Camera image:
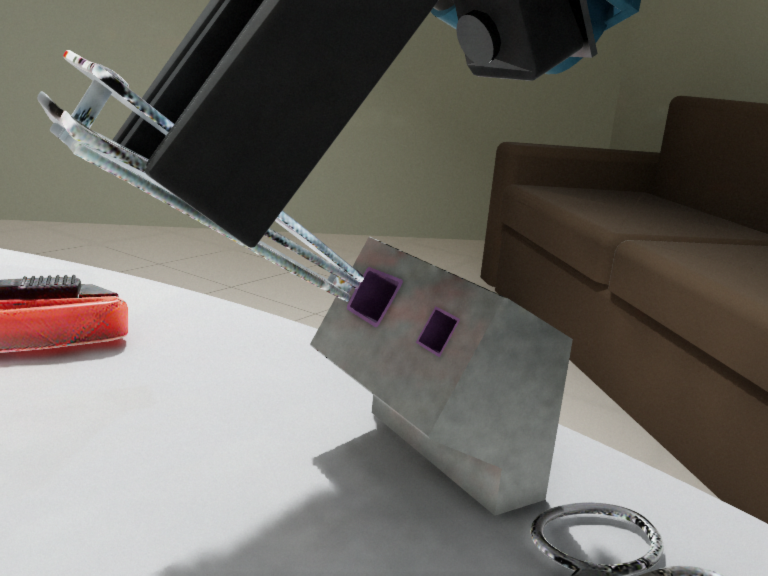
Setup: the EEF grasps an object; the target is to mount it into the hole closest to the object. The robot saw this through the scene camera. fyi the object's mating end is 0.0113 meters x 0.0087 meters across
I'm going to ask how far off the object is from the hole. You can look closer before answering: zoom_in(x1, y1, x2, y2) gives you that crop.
zoom_in(210, 130, 470, 390)
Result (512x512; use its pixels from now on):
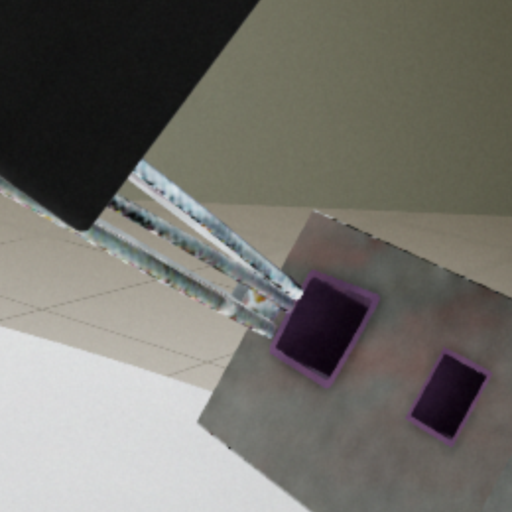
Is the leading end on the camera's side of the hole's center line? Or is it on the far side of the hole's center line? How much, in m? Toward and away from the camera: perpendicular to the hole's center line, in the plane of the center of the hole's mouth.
Far side, 0.005 m
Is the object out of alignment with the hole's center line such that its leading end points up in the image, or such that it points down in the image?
Down
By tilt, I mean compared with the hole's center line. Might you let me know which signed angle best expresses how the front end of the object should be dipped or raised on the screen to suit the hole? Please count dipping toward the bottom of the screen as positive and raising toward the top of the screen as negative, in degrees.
-4°
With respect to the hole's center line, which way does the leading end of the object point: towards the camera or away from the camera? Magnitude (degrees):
Away, 4 deg
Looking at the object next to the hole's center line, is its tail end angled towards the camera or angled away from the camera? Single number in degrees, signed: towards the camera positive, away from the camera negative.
4
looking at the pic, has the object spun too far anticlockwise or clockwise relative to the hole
clockwise
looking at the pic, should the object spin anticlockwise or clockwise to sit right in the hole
anticlockwise
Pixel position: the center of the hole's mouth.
(321, 324)
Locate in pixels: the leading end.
(283, 309)
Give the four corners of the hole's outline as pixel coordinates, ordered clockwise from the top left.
(315, 270), (373, 300), (328, 381), (273, 347)
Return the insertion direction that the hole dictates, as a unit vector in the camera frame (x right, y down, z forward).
[0.71, 0.39, 0.59]
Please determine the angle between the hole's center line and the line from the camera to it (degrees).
54 deg
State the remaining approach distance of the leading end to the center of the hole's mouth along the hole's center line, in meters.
0.002 m
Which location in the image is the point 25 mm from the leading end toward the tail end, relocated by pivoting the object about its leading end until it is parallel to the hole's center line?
(116, 219)
